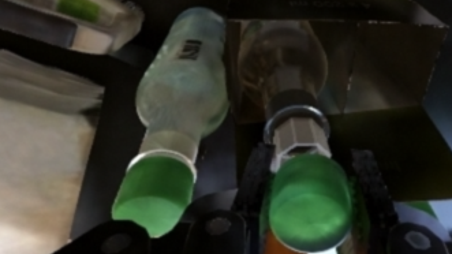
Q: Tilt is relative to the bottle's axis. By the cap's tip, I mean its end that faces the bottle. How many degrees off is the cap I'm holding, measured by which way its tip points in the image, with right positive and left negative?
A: 8.3°

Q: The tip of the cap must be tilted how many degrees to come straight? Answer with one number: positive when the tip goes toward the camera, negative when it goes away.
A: +12.7°

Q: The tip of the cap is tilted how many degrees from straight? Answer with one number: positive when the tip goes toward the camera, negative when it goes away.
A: -12.7°

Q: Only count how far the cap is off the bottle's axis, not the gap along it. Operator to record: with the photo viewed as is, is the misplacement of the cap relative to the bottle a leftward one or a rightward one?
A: Rightward

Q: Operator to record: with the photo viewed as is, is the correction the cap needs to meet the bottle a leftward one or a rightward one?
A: Leftward

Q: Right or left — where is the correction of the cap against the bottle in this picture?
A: Left

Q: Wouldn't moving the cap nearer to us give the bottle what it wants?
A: Yes

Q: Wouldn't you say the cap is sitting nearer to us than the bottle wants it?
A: No
